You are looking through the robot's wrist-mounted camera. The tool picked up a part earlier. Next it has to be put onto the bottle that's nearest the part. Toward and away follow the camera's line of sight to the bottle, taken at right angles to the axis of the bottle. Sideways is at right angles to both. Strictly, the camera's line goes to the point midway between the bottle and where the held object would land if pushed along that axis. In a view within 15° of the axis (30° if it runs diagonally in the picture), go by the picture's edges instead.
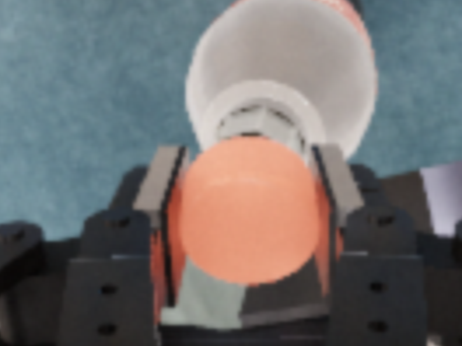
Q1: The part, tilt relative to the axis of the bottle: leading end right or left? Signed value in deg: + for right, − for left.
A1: -12

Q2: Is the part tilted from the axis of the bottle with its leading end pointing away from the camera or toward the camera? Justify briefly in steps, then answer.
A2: Leading end at (248, 189)
10 mm back along its center line: (249, 216)
If it were straight, that would be at (241, 208)
The difference has a component of 5.7 px away from the camera
At about 4.15 px/mm, that's 5.7 / 4.15 = 1.4 mm
Its back end leans asin(1.4 / 10) = 8° that way, so its leading end points toward the camera
=> Toward

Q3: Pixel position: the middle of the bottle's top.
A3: (250, 172)

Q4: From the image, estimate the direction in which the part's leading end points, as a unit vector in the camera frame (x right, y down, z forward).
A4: [-0.07, -0.50, 0.86]

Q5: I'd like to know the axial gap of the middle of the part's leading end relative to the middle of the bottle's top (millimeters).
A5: 5.3 mm

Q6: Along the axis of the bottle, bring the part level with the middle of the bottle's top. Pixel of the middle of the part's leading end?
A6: (252, 180)

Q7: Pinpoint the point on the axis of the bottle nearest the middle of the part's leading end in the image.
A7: (246, 181)
